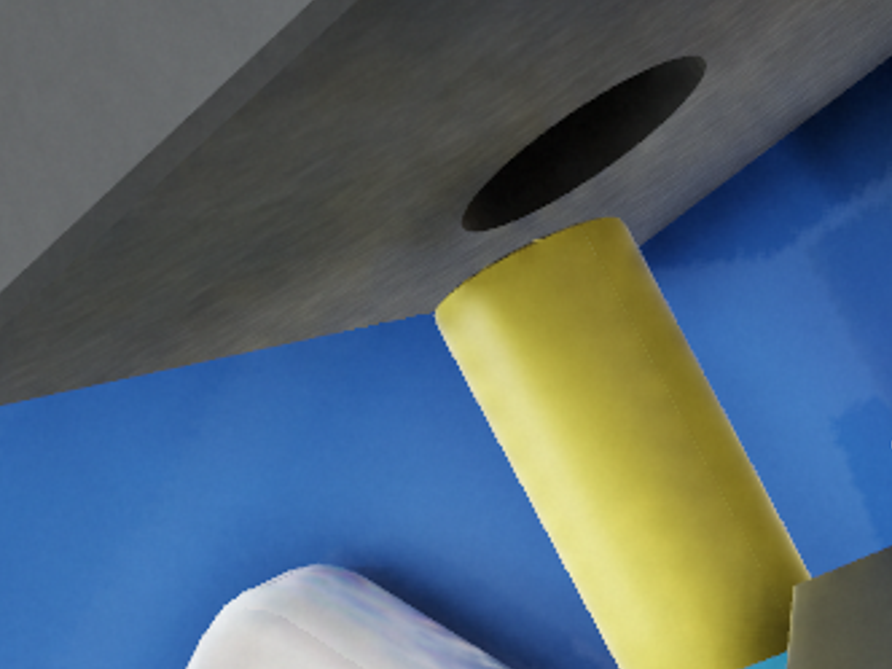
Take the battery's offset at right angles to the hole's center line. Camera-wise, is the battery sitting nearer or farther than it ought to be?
nearer
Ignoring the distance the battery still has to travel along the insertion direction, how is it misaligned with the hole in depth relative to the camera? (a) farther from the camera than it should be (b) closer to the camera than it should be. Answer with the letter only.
b
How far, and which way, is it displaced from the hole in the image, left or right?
5.6 mm left
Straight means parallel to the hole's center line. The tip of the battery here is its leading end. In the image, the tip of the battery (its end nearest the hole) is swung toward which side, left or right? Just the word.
right
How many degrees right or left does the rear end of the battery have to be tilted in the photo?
6° right.
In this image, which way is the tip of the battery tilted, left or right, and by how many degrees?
Right, 6 degrees
